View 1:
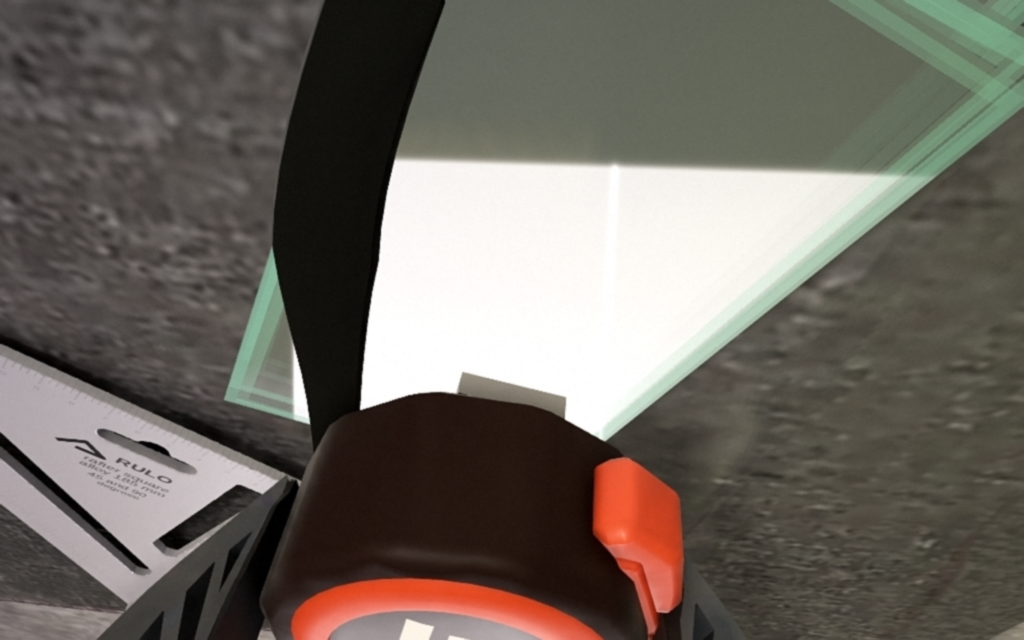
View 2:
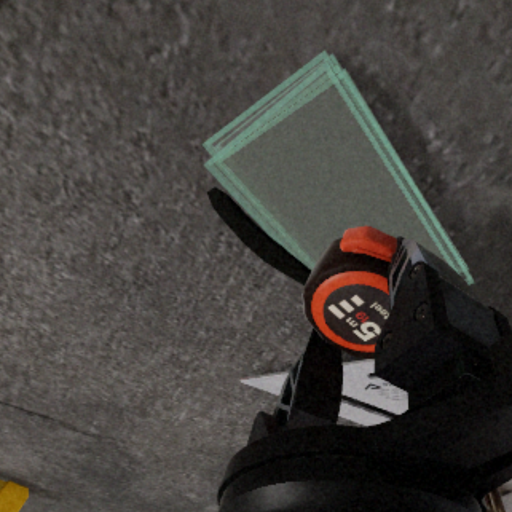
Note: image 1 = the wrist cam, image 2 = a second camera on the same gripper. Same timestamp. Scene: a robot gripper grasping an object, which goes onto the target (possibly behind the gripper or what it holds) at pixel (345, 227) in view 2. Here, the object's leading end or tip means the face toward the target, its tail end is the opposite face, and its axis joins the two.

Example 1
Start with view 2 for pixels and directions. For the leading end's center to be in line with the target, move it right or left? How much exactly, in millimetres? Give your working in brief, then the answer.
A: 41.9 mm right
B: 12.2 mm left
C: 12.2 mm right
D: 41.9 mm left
Leading end at [318, 257], target at [345, 227]
Gap along the axis ≈ 22.7 mm
Pushed straight on, it lands at [323, 236]
Its miss has a component of 20.0 px left
Scale that way ≈ 1.64 px/mm
Offset = 20.0 / 1.64 = 12.2 mm
Final answer: C

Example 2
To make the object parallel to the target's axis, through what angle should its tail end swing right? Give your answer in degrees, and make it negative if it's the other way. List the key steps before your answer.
Leading end at [318, 257]
30 mm back along its center line: [303, 288]
If it were straight, that would be at [310, 291]
The difference has a component of 7.3 px left
At about 2.02 px/mm, that's 7.3 / 2.02 = 3.6 mm
Its tail end leans asin(3.6 / 30) = 7° that way, so its leading end points right
Final answer: +7

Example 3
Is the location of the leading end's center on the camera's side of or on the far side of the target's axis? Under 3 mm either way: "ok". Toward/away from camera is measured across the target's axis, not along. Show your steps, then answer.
View 2: leading end at [318, 257], target at [345, 227]
View 1: leading end at [422, 349], target at [513, 284]
Let g be the gap along the axis, d the offset away from view 2's camera, and s the offset to the right in view 2
s ≈ -12.2 mm
In view 2 it looks 18.9 mm out along the axis: 0.51 g + 0.86 d + 0.05 s = 18.9
In view 1 it looks 12.3 mm out along the axis: 0.75 g + 0.27 d + 0.6 s = 12.3
Solving: g = 22.9 mm, d = 9.1 mm
Final answer: far side

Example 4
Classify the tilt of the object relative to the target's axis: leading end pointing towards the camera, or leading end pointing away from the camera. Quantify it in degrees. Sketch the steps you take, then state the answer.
If it were straight, the object would be seen about 36° from end-on
It's seen about 35° from end-on
Its tail end leans 36 - 35 = 1° towards the camera, so its leading end points away from the camera
Final answer: away, 1°
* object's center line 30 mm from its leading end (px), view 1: [380, 511]
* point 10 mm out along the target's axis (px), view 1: [508, 325]
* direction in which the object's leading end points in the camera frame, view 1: [0.10, -0.70, 0.71]
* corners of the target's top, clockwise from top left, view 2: [199, 161], [327, 61], [465, 281], [356, 329]
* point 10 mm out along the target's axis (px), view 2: [344, 236]
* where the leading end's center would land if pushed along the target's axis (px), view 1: [443, 248]
